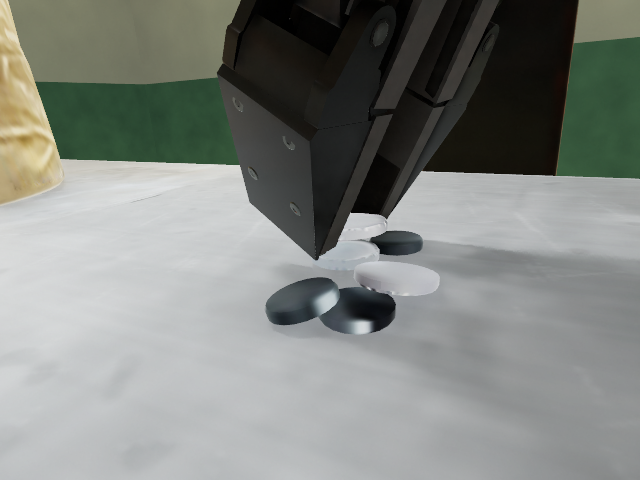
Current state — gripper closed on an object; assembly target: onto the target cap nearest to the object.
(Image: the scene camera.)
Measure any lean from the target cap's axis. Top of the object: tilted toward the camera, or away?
Away
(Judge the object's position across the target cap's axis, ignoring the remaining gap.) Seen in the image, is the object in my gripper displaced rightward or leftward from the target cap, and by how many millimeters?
Rightward, 2 mm
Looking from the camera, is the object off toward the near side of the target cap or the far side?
Near side
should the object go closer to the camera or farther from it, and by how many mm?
farther from the camera, 3 mm
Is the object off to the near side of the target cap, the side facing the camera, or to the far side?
near
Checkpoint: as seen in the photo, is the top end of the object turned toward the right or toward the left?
left
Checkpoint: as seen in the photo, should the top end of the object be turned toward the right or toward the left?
right
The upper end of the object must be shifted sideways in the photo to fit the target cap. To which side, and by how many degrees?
Right, 2.4°
